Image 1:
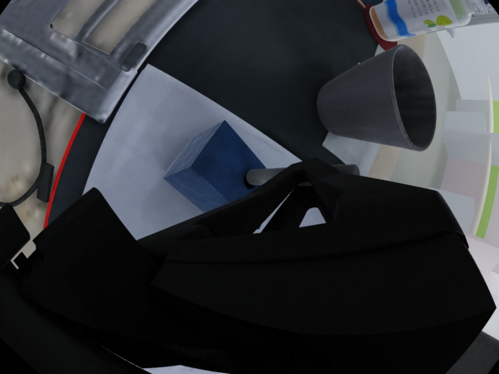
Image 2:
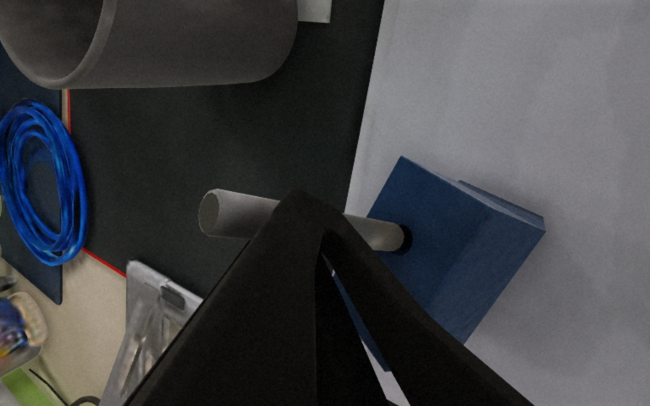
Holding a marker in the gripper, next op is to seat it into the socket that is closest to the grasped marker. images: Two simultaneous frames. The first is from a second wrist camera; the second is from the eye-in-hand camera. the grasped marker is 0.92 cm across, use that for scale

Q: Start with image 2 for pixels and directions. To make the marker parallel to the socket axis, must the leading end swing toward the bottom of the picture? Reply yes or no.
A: yes
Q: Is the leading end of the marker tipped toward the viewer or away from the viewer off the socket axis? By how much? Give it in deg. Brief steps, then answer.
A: Leading end at x=392, y=237
50 mm back along its center line: x=271, y=220
If it were straight, that would be at x=255, y=204
The difference has a component of 16.5 px toward the viewer
At about 2.08 px/mm, that's 16.5 / 2.08 = 7.9 mm
Its tail end leans asin(7.9 / 50) = 9° that way, so its leading end points away from the viewer
Answer: 9° away
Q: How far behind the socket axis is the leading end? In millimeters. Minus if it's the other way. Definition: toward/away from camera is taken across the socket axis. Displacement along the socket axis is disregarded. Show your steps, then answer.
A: Image 2: leading end at x=392, y=237, socket at x=399, y=240
Image 1: leading end at x=251, y=177, socket at x=249, y=180
Let g be the gap along the axis, d the offset away from image 2's camera, and s the offset downward in image 2
s ≈ -0.3 mm
In image 2 it looks 2.3 mm out along the axis: 0.64 g + 0.77 d = 2.3
In image 1 it looks -2.0 mm across the axis (down is positive): -0.91 d - 0.42 s = -2.0
Solving: g = 0.8 mm, d = 2.3 mm
Answer: 2.3
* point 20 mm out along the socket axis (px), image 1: x=276, y=175
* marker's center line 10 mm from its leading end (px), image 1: x=262, y=176
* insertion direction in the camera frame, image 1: [-0.71, 0.12, 0.69]
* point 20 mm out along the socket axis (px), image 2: x=354, y=229
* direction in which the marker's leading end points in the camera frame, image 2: [0.67, 0.14, 0.73]
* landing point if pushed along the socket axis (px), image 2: x=394, y=237
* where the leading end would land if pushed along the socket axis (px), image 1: x=250, y=177
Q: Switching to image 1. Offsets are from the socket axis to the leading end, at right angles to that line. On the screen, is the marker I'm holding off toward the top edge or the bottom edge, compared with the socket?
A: top
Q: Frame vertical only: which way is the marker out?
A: Toward the top
